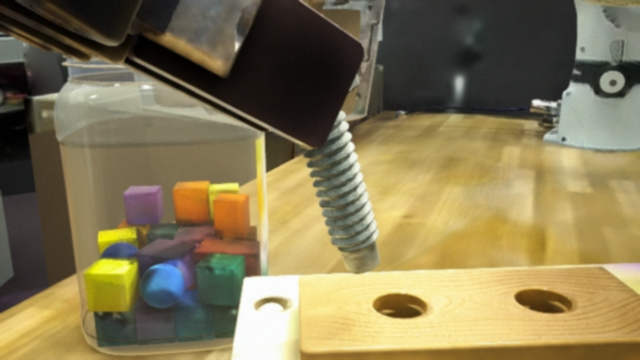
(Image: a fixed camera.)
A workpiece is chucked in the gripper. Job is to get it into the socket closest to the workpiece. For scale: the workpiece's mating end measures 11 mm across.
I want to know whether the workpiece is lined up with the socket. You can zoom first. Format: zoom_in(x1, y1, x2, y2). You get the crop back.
zoom_in(190, 50, 500, 360)
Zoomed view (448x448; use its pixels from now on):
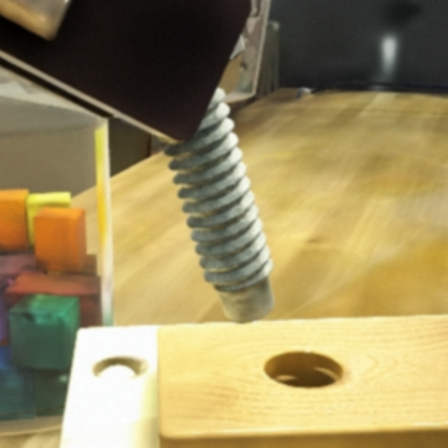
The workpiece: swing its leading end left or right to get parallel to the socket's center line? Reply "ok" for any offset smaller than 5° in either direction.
left
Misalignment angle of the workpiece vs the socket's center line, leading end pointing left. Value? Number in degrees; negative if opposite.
-15
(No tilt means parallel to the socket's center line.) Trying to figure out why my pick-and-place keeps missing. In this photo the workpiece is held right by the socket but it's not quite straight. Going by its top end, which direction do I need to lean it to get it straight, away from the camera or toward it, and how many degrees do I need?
Away from the camera, 7°
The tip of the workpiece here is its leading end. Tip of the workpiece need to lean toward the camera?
Yes
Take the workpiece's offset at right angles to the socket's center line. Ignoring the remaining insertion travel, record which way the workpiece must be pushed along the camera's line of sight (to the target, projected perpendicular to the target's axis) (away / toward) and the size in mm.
Away, 5.2 mm
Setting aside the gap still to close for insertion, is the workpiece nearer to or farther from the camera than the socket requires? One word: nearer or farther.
nearer
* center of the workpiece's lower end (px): (251, 311)
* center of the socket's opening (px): (303, 367)
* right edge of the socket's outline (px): (343, 369)
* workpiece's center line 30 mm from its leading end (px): (200, 143)
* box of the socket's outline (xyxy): [263, 350, 342, 387]
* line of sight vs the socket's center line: 63°
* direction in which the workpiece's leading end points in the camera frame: [0.28, 0.90, 0.33]
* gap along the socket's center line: 12.5 mm
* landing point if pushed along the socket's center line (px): (250, 380)
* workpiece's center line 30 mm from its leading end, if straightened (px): (252, 131)
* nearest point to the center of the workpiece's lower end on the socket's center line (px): (305, 300)
